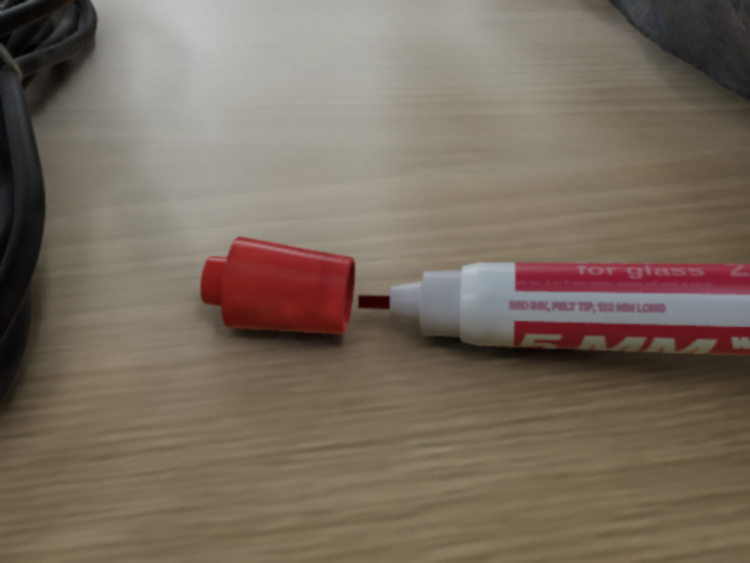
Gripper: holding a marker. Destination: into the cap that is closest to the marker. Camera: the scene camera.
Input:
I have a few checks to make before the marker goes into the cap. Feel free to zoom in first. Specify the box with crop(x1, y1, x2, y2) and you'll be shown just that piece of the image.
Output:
crop(310, 240, 520, 450)
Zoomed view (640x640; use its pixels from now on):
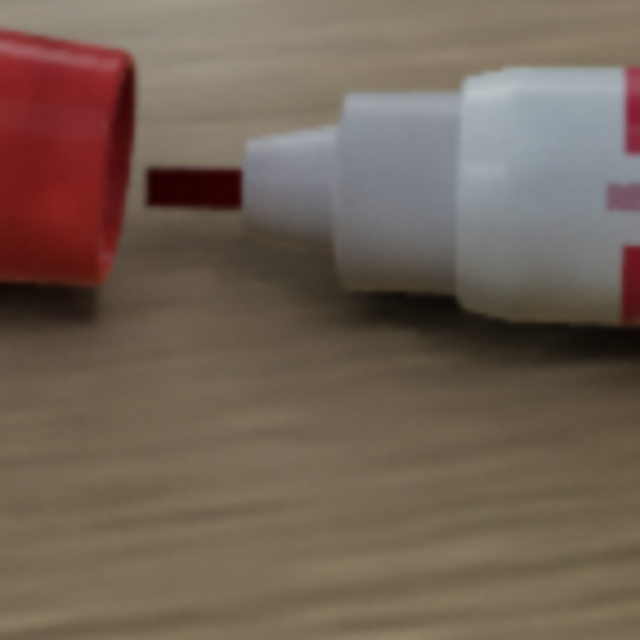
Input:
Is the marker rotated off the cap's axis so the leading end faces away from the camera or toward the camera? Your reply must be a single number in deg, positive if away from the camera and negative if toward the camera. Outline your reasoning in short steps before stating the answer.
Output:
If it were straight, the marker would be seen about 84° from end-on
It's seen about 81° from end-on
Its back end leans 84 - 81 = 3° toward the camera, so its leading end points away from the camera
Answer: 3
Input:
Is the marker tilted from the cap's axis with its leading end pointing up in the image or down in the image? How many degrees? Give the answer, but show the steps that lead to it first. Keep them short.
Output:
Leading end at (148, 186)
20 mm back along its center line: (453, 193)
If it were straight, that would be at (451, 221)
The difference has a component of 28.5 px up in the image
At about 15.39 px/mm, that's 28.5 / 15.39 = 1.9 mm
Its back end leans asin(1.9 / 20) = 5° that way, so its leading end points down in the image
Answer: down, 5°
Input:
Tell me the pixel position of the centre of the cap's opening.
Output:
(117, 168)
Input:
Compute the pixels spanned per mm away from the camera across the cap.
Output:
1.8
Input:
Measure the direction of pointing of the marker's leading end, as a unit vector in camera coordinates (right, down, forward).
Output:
[-0.99, -0.02, 0.14]
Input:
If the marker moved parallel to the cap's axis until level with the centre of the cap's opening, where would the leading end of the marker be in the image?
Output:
(121, 183)
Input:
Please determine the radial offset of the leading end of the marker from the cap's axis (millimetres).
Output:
3.5 mm
